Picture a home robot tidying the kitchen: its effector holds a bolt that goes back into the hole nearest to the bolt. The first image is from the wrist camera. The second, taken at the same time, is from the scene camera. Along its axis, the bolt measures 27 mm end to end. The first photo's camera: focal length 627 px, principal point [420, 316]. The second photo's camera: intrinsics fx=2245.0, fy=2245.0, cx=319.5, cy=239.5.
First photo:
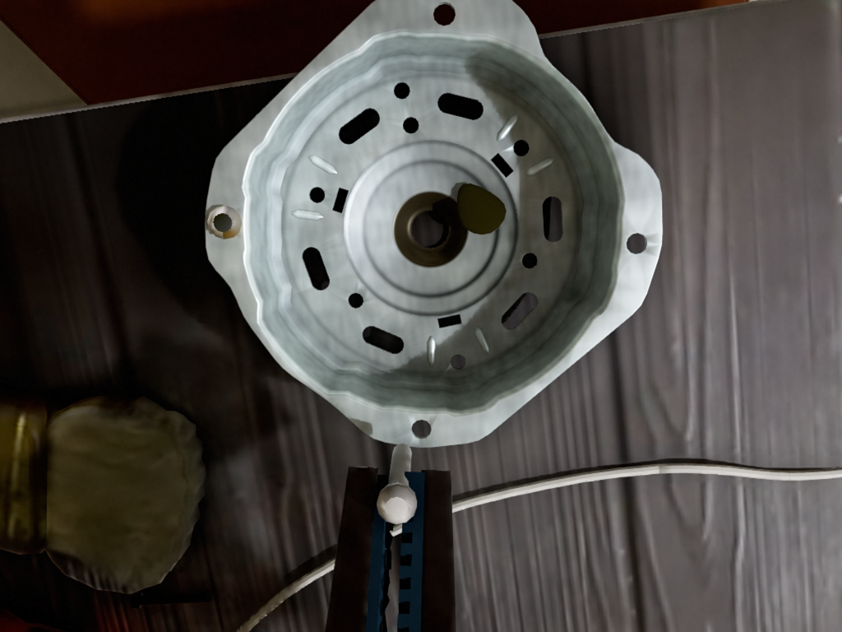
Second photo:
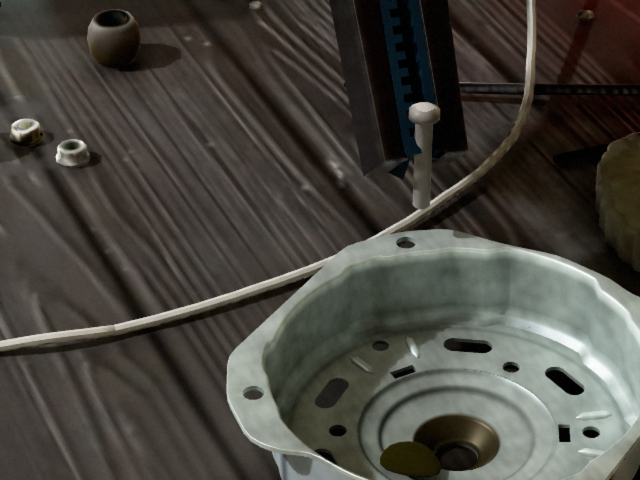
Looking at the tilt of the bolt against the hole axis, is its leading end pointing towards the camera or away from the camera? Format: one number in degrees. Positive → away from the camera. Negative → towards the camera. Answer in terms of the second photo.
0

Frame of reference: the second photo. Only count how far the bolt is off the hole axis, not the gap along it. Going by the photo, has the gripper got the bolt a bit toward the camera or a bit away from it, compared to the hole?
A bit away from the camera, 3.5 mm.

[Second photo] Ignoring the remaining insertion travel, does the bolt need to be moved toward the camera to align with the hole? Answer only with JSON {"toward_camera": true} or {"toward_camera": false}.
{"toward_camera": true}
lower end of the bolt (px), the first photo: [402, 451]
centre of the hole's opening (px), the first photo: [421, 429]
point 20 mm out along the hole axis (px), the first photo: [421, 462]
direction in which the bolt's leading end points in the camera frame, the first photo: [0.01, -0.16, 0.99]
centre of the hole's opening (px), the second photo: [406, 242]
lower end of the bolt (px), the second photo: [421, 206]
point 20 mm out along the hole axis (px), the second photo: [407, 172]
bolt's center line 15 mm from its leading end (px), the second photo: [423, 152]
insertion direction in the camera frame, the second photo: [0.01, 0.81, 0.58]
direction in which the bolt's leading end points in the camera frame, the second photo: [0.00, 0.81, 0.58]
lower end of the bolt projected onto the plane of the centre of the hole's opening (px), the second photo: [420, 234]
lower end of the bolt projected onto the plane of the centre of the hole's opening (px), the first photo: [403, 438]

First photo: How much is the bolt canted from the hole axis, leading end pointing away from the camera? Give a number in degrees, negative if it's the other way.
0

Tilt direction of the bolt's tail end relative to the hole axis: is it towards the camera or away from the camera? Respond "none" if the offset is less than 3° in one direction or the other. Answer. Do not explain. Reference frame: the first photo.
none

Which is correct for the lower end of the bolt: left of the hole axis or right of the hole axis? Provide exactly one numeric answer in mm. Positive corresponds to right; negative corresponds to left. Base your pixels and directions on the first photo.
-4.2

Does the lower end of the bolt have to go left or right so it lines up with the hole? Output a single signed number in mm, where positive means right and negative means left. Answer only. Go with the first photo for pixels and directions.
+4.2
